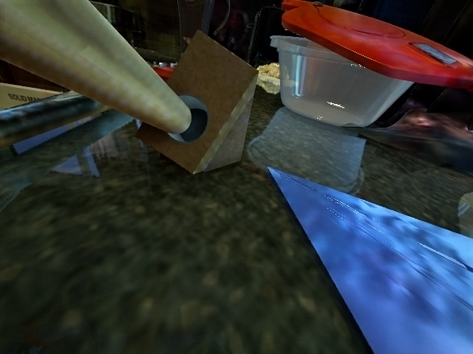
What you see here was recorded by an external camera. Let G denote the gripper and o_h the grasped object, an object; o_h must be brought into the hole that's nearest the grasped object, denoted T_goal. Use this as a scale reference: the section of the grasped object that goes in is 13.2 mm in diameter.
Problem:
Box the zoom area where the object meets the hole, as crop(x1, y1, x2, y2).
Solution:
crop(60, 40, 220, 200)
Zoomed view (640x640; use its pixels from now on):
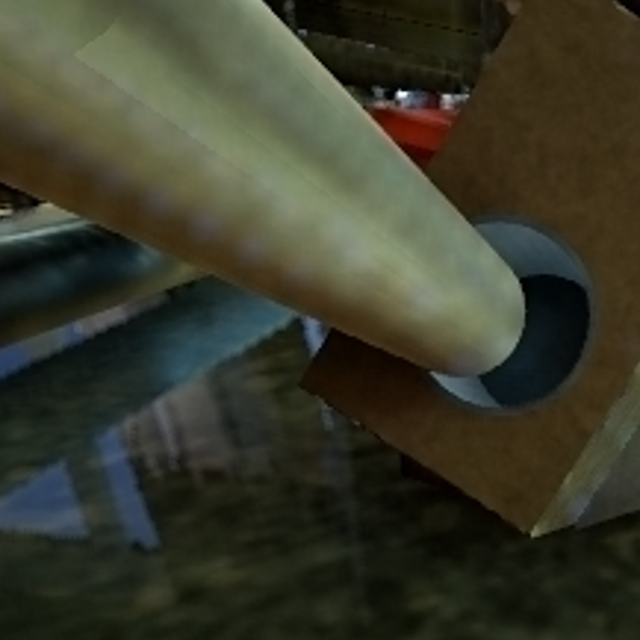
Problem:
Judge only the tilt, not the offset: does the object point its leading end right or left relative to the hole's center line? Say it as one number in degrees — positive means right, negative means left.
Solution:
0
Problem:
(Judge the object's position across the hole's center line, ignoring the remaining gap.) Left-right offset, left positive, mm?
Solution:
3 mm
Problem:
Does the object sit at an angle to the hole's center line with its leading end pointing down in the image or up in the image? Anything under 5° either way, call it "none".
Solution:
none
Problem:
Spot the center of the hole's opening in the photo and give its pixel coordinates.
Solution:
(499, 316)
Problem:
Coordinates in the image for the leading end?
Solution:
(464, 313)
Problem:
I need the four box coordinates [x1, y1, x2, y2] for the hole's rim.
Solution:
[410, 223, 588, 407]
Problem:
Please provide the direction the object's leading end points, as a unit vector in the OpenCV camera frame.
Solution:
[0.02, -0.08, 1.00]
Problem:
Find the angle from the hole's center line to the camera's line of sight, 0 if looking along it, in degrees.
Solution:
19
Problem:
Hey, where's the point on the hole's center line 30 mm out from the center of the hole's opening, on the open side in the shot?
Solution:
(365, 218)
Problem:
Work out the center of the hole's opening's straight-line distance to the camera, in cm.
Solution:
8.5 cm
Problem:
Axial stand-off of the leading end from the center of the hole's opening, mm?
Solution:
2 mm
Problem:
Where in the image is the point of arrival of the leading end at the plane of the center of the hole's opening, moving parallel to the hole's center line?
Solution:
(470, 317)
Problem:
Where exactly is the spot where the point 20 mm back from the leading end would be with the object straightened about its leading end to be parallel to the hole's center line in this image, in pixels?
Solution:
(376, 257)
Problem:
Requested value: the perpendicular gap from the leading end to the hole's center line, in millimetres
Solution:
3
